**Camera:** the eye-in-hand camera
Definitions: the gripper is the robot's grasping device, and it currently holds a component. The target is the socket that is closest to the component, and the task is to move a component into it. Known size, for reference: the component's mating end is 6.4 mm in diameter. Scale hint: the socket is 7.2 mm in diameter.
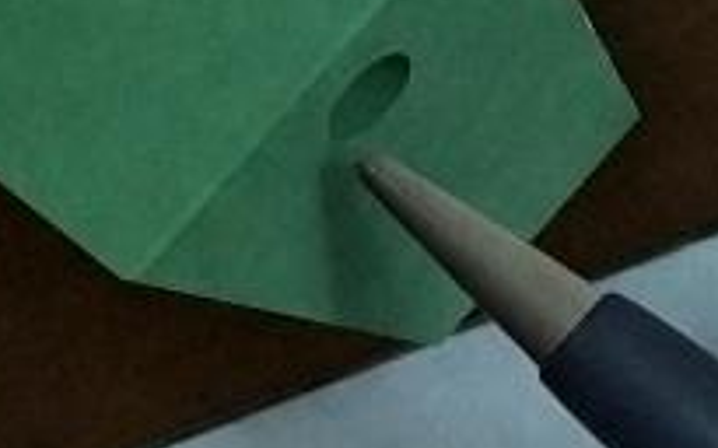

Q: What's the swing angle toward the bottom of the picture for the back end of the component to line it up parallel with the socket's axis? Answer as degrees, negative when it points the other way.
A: 0

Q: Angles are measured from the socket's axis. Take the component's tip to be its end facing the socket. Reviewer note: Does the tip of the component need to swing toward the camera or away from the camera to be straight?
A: The tip needs to swing 10° away from the camera.

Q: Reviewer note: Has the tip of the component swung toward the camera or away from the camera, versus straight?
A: The tip has swung 10° toward the camera.

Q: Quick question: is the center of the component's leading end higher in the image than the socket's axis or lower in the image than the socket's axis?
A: lower

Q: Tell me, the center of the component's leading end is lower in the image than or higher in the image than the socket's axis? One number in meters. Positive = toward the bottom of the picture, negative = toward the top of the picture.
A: 0.0033

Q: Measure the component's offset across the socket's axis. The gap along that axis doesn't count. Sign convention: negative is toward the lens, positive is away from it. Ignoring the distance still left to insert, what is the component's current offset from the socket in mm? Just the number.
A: -2.8

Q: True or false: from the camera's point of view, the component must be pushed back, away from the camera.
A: True
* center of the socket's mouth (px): (370, 97)
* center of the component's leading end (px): (359, 156)
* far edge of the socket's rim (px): (386, 112)
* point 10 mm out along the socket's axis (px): (492, 200)
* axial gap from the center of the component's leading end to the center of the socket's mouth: 0.0030 m
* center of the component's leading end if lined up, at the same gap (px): (407, 129)
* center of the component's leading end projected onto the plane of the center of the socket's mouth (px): (320, 124)
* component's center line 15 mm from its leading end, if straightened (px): (548, 314)
